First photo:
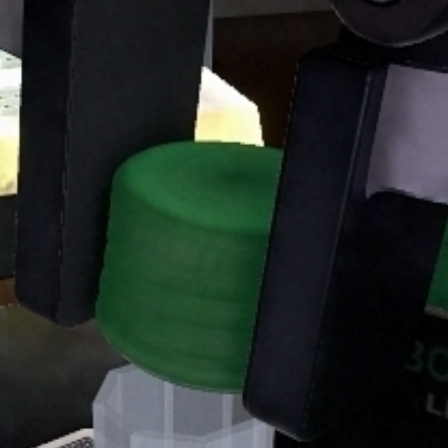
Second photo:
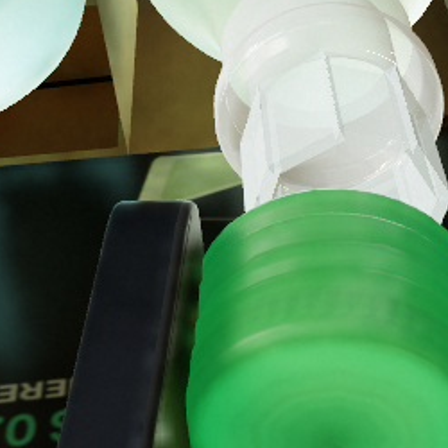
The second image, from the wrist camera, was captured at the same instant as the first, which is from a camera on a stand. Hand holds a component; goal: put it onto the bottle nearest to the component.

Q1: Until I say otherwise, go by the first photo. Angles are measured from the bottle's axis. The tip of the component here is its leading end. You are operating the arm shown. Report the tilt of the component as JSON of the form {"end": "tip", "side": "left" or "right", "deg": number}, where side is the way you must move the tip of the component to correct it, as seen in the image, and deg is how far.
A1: {"end": "tip", "side": "right", "deg": 7}
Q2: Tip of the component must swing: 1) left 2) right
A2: 2
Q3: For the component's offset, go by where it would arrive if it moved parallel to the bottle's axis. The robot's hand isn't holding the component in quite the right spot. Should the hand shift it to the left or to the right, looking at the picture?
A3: It should shift it to the left.
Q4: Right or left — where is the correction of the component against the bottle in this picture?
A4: Left
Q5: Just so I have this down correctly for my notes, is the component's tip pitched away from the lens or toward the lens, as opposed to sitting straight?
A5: Away
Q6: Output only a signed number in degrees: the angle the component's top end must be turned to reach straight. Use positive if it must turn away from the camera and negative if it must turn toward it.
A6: 2
